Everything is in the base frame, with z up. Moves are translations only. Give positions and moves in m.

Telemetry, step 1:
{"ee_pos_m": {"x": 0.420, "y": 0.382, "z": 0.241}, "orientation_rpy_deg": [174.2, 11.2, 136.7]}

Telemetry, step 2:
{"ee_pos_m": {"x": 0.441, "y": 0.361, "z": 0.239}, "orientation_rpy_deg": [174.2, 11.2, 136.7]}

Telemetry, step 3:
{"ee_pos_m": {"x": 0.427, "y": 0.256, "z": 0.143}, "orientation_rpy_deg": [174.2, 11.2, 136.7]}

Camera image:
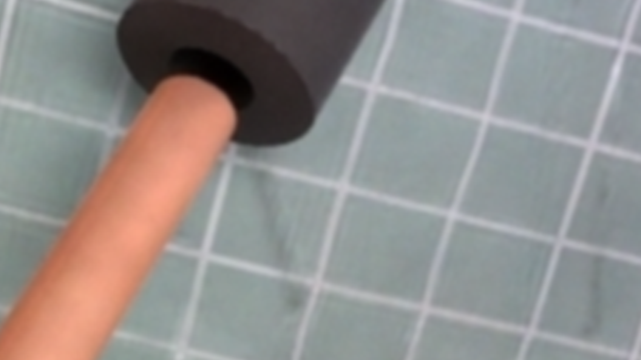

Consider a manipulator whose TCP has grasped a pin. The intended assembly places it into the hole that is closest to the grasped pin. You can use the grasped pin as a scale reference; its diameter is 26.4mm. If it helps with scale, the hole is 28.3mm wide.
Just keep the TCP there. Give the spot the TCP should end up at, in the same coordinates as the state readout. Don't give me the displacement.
{"x": 0.427, "y": 0.256, "z": 0.143}

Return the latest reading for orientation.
[174.2, 11.2, 136.7]
